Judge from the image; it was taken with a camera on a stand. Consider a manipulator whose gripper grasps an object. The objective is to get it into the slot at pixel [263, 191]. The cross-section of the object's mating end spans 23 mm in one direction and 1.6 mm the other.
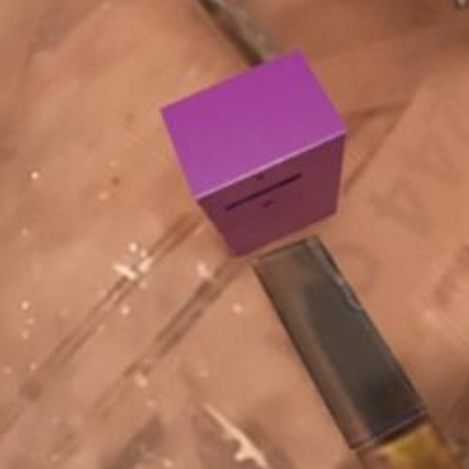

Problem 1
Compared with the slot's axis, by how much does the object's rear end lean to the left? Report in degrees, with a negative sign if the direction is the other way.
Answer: -4
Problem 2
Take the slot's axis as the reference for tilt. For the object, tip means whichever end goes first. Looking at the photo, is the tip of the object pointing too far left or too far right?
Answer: It's pointing too far left.
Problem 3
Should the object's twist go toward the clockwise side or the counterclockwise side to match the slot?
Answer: counterclockwise
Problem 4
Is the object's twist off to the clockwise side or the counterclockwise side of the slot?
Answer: clockwise
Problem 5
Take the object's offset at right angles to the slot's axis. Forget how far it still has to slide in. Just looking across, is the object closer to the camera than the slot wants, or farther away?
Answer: farther away
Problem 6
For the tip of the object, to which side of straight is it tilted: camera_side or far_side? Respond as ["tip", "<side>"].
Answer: ["tip", "far_side"]
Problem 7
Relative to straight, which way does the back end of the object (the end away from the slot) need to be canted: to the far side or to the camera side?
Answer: Far side
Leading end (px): [283, 247]
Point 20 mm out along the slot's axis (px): [291, 251]
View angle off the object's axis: 61 deg
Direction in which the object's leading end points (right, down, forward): [-0.41, -0.65, 0.64]
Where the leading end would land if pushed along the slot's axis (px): [262, 202]
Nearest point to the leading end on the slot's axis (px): [286, 238]
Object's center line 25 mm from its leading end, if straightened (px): [318, 321]
